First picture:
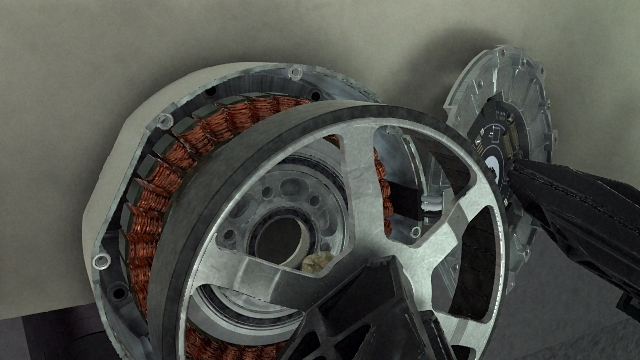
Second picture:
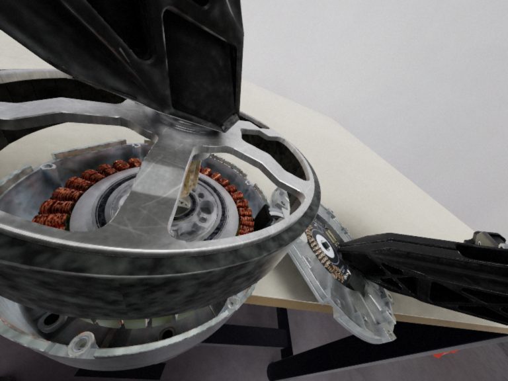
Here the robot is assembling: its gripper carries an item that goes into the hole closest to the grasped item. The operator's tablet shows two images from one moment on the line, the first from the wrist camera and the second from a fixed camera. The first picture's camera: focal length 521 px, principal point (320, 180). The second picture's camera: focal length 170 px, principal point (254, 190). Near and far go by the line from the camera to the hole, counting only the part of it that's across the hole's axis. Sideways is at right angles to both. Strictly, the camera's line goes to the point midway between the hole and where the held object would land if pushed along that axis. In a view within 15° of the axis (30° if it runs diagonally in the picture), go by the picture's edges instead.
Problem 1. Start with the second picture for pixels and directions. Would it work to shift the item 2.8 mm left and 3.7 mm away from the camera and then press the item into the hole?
Yes. It's already straight, so go ahead.
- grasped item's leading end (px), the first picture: (312, 265)
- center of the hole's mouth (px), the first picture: (283, 244)
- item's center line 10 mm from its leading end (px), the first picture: (330, 279)
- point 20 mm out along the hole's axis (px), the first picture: (319, 271)
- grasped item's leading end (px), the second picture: (180, 192)
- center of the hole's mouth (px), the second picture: (171, 201)
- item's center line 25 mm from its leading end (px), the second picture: (188, 130)
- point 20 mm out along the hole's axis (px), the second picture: (176, 162)
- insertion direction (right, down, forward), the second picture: [-0.35, 0.73, 0.58]
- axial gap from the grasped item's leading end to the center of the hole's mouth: 9.5 mm
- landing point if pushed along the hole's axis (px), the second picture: (178, 209)
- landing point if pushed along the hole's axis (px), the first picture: (295, 253)

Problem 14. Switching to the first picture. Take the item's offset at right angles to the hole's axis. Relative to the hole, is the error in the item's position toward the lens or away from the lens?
Away from the lens
